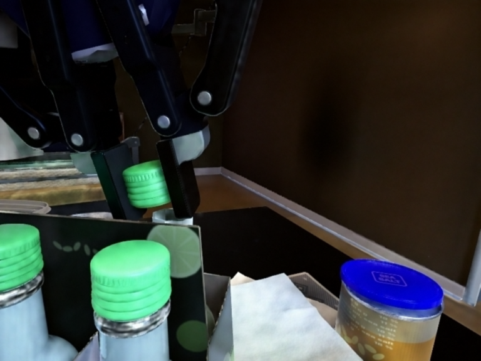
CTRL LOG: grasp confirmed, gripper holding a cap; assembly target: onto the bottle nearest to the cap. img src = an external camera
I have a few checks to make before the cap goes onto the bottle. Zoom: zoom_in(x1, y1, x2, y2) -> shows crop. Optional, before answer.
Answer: zoom_in(100, 130, 230, 260)
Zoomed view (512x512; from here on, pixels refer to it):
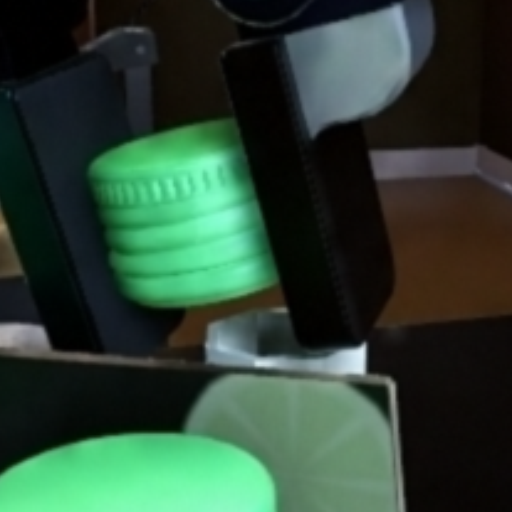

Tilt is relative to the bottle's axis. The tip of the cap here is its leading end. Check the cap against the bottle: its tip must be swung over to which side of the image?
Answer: Left

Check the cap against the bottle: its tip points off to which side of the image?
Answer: Right

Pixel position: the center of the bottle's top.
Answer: (285, 332)

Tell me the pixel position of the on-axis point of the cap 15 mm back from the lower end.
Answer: (198, 155)

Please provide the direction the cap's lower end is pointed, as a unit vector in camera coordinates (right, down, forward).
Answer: [0.17, 0.95, 0.27]

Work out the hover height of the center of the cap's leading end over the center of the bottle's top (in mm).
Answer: 8.4 mm

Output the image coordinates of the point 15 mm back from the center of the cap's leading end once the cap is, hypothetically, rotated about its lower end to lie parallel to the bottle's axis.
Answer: (228, 152)

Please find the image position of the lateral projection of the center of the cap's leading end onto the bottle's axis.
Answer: (285, 269)

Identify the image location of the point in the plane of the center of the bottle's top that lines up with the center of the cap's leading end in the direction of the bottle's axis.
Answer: (229, 335)

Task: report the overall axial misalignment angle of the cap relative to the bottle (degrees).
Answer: 13 degrees
